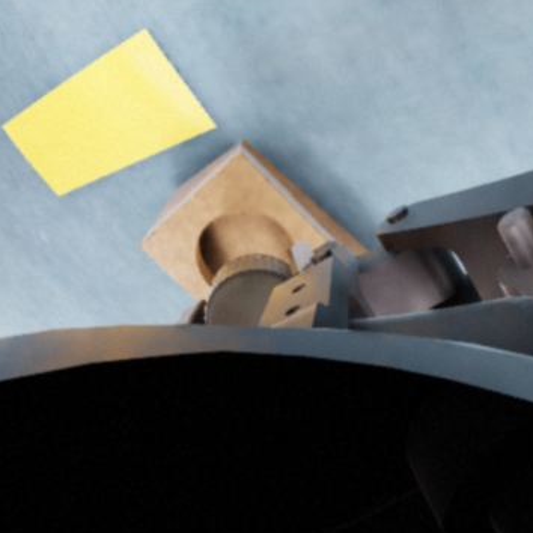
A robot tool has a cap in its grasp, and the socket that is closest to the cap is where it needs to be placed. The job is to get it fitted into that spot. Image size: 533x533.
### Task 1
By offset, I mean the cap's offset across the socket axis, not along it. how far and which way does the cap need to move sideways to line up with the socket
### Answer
4.3 mm left

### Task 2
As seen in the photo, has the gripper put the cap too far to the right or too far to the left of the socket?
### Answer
It has put it too far to the right.
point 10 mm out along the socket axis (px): (245, 268)
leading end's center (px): (258, 301)

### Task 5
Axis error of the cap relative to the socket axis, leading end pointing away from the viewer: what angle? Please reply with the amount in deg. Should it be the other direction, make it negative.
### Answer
8.8

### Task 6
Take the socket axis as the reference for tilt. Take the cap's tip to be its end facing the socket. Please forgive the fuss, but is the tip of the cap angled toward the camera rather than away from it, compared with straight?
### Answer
No
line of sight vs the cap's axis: 17.5°
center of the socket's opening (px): (245, 257)
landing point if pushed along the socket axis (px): (258, 267)

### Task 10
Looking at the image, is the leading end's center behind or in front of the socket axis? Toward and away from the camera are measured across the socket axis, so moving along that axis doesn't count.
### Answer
behind

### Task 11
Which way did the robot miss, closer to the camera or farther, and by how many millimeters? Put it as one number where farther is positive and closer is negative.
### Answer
+3.8 mm
